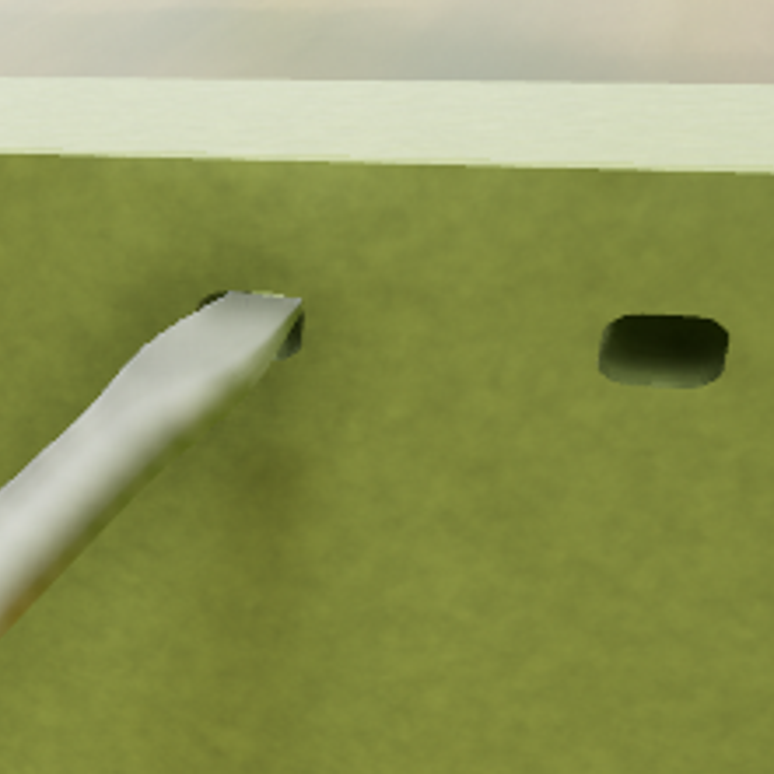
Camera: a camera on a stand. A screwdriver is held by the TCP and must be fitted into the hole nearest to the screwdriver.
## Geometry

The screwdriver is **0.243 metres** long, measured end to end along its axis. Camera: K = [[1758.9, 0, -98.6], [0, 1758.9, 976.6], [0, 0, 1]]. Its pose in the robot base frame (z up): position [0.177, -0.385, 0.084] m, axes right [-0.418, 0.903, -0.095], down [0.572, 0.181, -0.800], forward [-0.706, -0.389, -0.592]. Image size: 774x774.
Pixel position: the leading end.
(266, 301)
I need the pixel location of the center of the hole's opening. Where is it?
(248, 326)
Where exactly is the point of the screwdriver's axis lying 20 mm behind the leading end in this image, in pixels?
(146, 417)
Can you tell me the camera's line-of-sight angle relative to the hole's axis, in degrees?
22
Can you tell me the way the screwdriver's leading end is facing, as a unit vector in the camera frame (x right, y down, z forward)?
[0.46, -0.57, 0.68]
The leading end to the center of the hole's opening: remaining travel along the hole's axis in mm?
4.6 mm
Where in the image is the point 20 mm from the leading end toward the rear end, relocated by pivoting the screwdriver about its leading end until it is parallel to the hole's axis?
(169, 415)
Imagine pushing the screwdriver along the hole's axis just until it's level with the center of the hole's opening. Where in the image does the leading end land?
(285, 279)
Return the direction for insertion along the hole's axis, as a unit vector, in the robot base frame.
[-1.00, -0.02, 0.00]
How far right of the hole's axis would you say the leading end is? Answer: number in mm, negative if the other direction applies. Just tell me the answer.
2.0
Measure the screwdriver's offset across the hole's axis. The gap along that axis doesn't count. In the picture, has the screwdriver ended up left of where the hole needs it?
No
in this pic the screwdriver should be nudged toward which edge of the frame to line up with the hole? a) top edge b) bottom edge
b
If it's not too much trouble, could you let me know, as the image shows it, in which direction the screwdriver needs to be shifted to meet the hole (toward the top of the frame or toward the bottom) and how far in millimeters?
Toward the bottom of the frame, 3.2 mm
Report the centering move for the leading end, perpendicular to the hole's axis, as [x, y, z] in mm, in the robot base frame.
[0.0, -2.3, -3.0]
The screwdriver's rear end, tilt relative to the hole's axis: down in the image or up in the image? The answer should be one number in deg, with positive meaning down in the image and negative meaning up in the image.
1
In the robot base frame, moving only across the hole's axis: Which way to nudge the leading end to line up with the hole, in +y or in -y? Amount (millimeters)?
2.3 mm -y
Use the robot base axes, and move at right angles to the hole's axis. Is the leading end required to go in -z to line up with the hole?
yes
